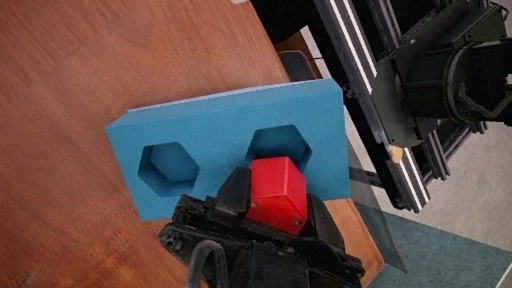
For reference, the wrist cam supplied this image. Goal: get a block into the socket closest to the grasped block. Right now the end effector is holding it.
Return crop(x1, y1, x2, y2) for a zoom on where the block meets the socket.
crop(190, 110, 360, 280)
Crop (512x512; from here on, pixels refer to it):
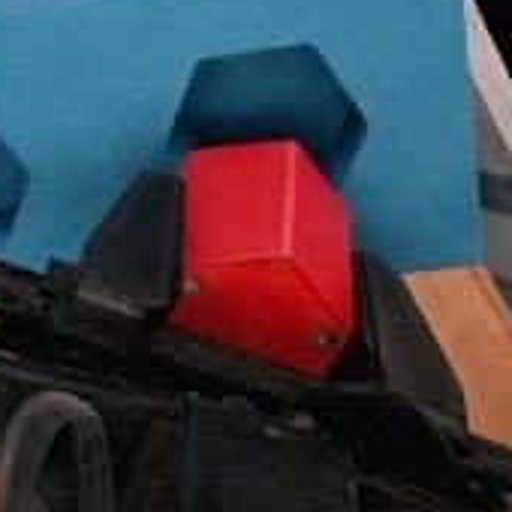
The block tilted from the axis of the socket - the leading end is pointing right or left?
right
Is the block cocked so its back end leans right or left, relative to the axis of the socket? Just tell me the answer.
left
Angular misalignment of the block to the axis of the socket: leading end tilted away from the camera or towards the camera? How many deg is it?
towards, 6°
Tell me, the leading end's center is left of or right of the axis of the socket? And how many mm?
left, 3 mm
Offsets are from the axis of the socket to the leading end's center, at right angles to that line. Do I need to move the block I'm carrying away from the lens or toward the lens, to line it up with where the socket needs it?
I need to move it toward the lens.
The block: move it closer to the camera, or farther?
Closer
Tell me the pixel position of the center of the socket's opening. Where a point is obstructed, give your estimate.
[267, 138]
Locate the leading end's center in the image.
[253, 217]
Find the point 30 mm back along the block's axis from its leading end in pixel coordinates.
[245, 308]
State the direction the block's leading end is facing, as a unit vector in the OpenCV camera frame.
[0.11, -0.48, 0.87]
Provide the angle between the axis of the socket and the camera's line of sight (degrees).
25°
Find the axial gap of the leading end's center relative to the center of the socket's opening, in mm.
5 mm
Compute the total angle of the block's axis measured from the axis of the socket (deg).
6°
